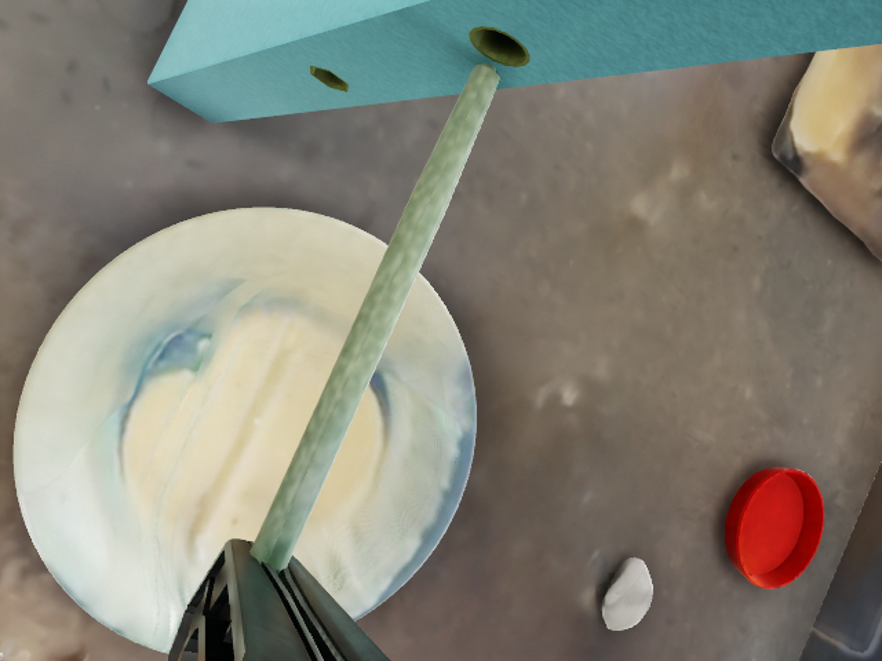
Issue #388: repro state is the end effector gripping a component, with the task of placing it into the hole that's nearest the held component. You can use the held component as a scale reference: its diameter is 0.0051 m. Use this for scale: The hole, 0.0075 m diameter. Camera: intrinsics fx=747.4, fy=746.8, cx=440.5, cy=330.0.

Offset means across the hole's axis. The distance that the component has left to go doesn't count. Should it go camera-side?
Yes.
